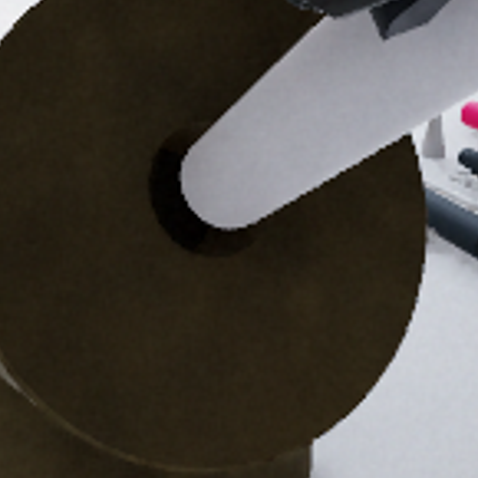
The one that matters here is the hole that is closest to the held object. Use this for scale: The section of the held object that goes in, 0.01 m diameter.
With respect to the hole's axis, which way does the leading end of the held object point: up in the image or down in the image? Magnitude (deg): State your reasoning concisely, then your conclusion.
Leading end at (224, 182)
30 mm back along its center line: (380, 62)
If it were straight, that would be at (403, 124)
The difference has a component of 66.3 px up in the image
At about 14.65 px/mm, that's 66.3 / 14.65 = 4.5 mm
Its tail end leans asin(4.5 / 30) = 9° that way, so its leading end points down in the image
=> 9° down
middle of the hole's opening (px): (214, 187)
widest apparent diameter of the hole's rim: 139 px
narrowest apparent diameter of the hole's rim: 125 px
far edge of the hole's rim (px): (271, 168)
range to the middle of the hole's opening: 8.2 cm
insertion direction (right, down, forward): [-0.31, 0.27, 0.91]
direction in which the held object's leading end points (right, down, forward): [-0.28, 0.41, 0.87]
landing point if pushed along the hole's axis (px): (213, 186)
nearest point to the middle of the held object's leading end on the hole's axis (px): (225, 183)
